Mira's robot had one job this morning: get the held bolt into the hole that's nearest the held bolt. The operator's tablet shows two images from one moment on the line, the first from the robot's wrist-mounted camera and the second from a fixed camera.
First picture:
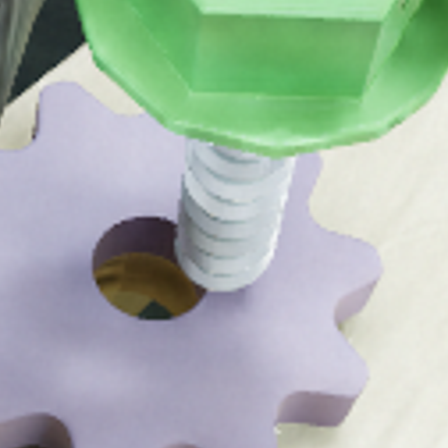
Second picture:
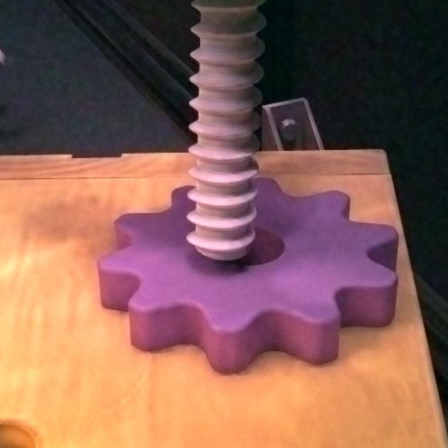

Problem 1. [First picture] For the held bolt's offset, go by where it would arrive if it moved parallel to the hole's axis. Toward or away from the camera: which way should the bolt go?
Toward the camera
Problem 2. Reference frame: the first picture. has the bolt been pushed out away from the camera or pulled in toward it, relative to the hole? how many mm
pushed out away from the camera, 3.2 mm
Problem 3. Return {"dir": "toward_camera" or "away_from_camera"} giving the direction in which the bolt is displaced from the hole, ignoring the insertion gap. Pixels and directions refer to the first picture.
{"dir": "away_from_camera"}
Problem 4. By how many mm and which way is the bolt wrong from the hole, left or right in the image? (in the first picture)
7.0 mm right
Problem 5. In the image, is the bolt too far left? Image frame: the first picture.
No
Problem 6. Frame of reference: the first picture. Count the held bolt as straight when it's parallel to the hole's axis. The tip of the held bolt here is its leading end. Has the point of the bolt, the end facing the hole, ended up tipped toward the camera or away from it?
Away from it
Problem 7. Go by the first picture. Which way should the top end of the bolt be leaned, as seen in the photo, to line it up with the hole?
Right
